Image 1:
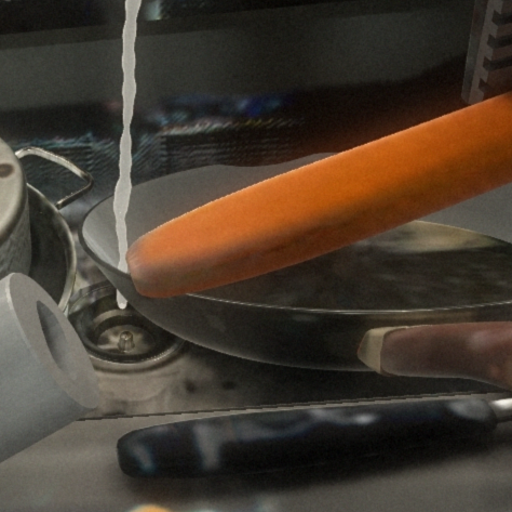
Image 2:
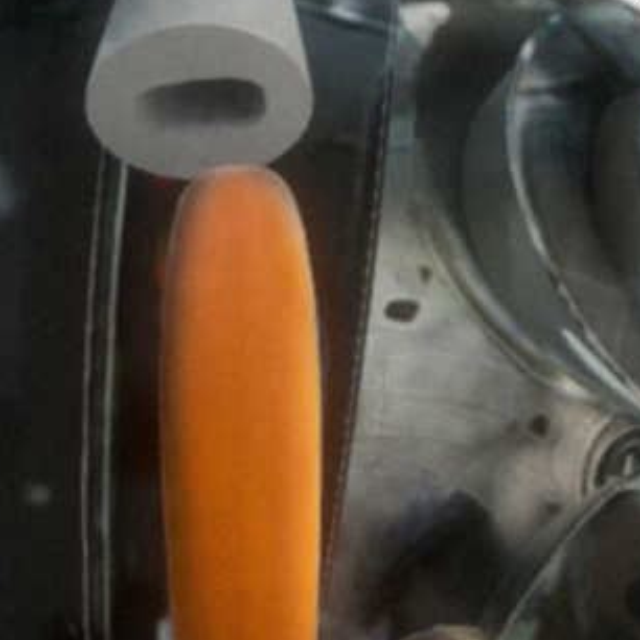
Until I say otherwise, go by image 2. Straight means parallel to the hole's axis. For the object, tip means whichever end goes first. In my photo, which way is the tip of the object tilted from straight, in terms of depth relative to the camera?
Toward the camera

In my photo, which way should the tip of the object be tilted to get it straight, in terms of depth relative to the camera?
Away from the camera

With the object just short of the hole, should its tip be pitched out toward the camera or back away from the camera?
Back away from the camera

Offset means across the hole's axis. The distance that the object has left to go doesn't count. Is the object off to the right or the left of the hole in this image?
The right
